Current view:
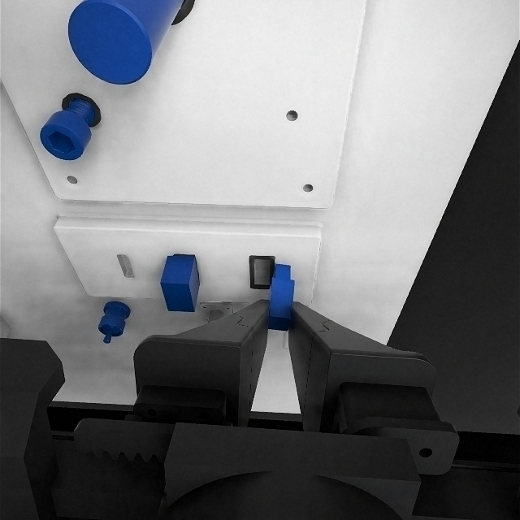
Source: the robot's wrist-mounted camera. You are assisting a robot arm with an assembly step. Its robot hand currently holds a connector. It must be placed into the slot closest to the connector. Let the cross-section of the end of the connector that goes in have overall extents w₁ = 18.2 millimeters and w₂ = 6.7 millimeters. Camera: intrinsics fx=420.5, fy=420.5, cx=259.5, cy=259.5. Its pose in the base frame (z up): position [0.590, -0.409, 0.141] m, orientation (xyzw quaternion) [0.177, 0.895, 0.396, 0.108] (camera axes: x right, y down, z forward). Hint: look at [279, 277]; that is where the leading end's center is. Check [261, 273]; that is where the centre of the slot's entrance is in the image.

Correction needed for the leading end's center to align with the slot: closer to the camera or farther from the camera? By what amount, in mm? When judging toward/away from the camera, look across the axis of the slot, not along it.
0 mm
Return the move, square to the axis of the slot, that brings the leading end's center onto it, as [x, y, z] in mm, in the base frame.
[7.9, -3.1, 0.0]
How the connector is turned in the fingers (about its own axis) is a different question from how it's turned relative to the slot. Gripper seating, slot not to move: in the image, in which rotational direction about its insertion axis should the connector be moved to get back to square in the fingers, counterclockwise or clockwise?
Counterclockwise
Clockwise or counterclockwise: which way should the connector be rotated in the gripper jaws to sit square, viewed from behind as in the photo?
Counterclockwise
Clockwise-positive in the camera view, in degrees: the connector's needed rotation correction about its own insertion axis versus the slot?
-7.2°
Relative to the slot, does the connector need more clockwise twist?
No.
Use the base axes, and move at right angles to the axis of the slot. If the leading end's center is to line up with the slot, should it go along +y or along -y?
-y
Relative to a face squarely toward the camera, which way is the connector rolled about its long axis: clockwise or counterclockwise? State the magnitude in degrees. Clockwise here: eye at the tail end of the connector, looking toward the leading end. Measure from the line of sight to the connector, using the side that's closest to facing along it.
8.3 degrees clockwise
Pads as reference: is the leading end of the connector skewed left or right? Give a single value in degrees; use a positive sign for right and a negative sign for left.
-0.5
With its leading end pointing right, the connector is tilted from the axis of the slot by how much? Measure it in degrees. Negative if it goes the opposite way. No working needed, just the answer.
0.0
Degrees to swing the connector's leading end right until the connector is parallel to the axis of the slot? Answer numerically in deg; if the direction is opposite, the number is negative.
0.0
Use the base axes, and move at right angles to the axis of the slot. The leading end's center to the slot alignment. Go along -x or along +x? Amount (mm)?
8 mm +x
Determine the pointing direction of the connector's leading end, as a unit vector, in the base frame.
[0.01, 0.02, -1.00]
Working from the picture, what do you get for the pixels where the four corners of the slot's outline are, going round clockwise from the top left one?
[253, 259], [270, 259], [269, 286], [254, 285]
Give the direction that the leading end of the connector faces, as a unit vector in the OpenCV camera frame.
[0.05, -0.73, 0.68]
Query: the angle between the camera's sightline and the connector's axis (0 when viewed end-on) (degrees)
49.5
